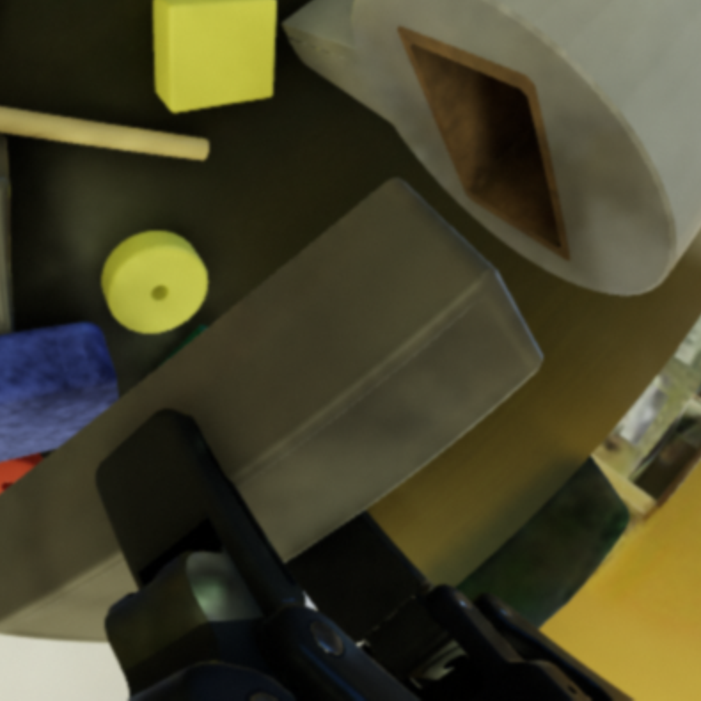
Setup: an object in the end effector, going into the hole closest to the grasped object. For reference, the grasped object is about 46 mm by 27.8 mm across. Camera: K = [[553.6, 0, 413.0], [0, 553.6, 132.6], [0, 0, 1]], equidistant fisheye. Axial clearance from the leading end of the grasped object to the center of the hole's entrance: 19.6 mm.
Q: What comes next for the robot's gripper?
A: Tilt the object's back end 4° to the right and 7° nearer to the camera, pivoting on its leading end. Shift the object 15.2 mm to the left. Then guide it straight in.
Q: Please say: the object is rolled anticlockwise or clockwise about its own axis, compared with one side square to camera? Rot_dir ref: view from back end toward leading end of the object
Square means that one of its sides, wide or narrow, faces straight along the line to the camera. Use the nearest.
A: anticlockwise
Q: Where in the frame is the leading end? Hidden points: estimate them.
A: (480, 277)
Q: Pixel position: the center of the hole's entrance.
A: (491, 153)
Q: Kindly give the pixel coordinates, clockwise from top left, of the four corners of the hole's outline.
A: (408, 41), (526, 91), (561, 250), (469, 192)
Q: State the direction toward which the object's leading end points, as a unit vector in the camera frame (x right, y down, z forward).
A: [0.76, -0.62, 0.18]
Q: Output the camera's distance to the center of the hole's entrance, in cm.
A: 11.0 cm
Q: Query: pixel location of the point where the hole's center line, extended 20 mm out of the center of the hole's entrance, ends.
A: (421, 222)
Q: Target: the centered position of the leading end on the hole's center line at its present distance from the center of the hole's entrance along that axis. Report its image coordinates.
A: (422, 221)
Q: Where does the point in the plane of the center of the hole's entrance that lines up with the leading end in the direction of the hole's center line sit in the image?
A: (546, 206)
